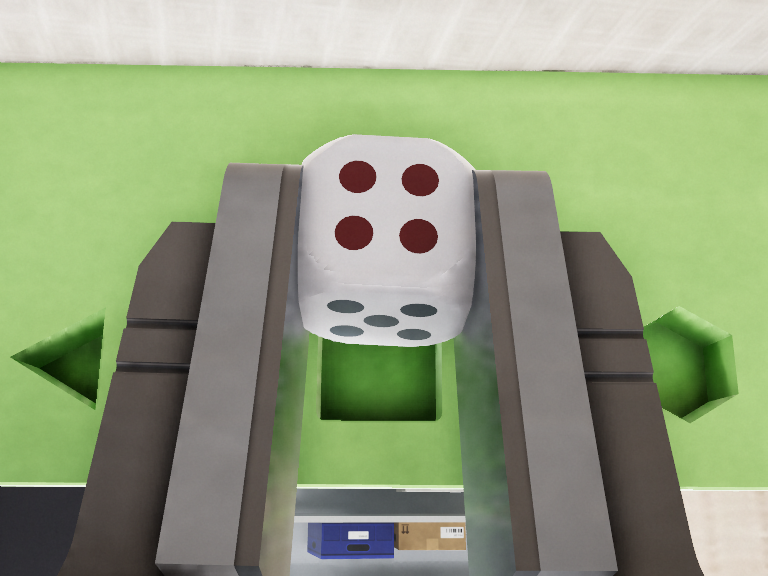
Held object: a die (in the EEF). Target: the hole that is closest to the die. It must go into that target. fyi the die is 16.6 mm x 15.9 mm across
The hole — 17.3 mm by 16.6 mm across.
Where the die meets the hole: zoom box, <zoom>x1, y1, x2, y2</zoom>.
<zoom>200, 140, 550, 490</zoom>
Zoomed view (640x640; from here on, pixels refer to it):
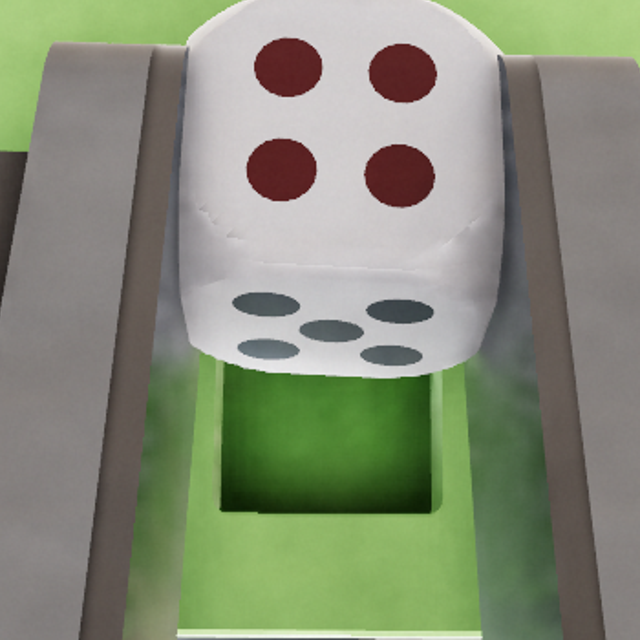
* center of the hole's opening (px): (328, 403)
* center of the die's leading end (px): (334, 254)
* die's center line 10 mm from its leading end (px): (339, 180)

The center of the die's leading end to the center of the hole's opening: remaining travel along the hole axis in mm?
Hard to tell from nearly end-on: about 19 to 31 mm. A look from the side would settle it.

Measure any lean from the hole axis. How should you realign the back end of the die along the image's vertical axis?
Tilt it down

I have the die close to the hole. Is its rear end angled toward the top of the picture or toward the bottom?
Top

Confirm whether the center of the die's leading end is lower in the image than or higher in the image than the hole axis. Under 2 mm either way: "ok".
higher

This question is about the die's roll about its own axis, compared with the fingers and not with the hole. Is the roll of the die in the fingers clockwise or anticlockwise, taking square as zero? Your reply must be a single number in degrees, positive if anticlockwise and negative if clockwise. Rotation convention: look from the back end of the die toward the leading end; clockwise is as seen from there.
-1.8

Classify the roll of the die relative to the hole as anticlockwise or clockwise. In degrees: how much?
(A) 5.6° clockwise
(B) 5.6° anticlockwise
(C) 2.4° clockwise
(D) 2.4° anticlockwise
C

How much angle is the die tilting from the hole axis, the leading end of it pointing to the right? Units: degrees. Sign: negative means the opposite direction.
-0.5

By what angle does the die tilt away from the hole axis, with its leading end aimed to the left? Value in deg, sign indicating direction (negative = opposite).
0.5
